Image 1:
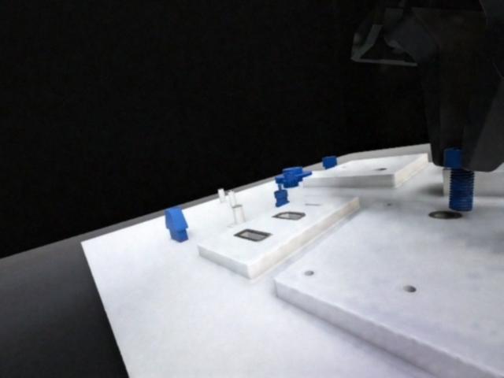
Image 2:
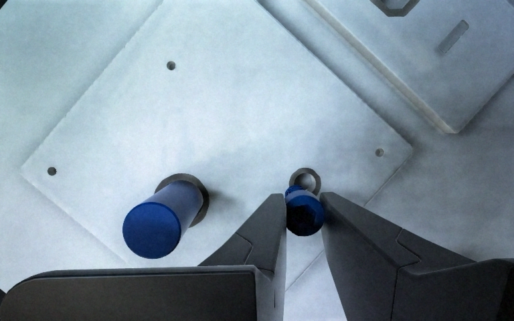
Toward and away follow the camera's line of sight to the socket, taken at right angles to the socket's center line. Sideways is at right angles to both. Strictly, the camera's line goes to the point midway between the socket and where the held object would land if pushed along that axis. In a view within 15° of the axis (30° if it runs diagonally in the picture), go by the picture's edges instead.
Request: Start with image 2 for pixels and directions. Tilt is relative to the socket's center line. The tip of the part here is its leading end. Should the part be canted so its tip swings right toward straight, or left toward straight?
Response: Left
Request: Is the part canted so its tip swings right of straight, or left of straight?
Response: Right
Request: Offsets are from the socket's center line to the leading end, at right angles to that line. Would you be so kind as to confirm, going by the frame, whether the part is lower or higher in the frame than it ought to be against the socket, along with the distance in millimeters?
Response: Lower, 4 mm
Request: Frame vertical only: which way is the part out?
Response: Toward the bottom
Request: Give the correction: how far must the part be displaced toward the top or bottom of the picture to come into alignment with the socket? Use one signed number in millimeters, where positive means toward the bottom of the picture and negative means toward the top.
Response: -4 mm
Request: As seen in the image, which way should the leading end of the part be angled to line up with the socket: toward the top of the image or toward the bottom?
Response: bottom
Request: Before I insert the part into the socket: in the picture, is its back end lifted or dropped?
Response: Dropped
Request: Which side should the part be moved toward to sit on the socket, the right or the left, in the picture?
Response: right
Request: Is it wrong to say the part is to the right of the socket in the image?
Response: Yes
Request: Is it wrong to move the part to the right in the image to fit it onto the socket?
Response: No
